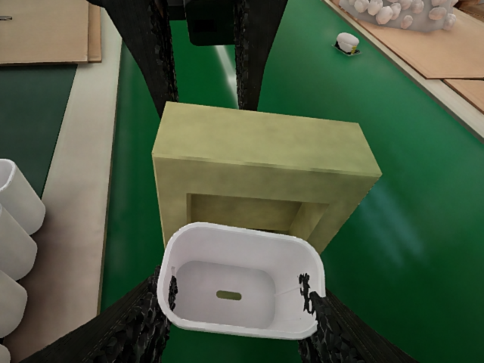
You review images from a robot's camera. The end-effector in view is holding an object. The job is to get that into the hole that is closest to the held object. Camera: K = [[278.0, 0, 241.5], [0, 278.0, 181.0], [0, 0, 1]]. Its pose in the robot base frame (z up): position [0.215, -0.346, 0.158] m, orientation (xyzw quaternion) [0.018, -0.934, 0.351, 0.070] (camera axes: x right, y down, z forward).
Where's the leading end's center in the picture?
(237, 248)
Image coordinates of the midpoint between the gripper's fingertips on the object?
(235, 283)
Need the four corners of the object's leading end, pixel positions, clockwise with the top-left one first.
(188, 219), (309, 238), (270, 267), (185, 255)
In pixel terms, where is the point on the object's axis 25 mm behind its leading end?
(229, 327)
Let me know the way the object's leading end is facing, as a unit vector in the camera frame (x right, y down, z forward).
[0.10, -0.87, 0.49]
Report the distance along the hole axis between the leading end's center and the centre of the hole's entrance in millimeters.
7 mm
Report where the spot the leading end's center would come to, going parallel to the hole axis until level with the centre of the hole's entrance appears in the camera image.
(237, 231)
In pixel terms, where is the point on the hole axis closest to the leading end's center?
(249, 250)
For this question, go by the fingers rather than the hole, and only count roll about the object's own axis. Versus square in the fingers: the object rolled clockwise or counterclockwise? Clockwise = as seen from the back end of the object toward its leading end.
clockwise
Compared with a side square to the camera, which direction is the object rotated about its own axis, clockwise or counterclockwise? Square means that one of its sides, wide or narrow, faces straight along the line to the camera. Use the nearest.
clockwise
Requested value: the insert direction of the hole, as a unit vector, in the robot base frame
[0.00, -1.00, 0.00]
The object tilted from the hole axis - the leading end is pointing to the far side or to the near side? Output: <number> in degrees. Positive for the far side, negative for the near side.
-11
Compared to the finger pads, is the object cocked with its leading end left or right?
right
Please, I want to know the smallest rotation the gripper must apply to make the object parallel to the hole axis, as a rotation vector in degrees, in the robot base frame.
[12, 0, 5]
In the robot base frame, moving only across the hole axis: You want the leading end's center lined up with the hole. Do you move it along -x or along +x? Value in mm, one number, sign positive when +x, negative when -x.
-5
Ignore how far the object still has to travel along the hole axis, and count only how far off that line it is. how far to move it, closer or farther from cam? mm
farther, 2 mm
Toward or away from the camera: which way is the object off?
Toward the camera
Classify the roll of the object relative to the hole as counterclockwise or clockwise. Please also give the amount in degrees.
clockwise, 3°
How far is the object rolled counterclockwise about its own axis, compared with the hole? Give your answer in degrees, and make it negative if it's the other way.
-3
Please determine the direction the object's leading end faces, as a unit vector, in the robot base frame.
[-0.08, -0.97, 0.21]
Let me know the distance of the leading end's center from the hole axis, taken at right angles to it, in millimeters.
5 mm
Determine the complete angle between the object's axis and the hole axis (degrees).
13°
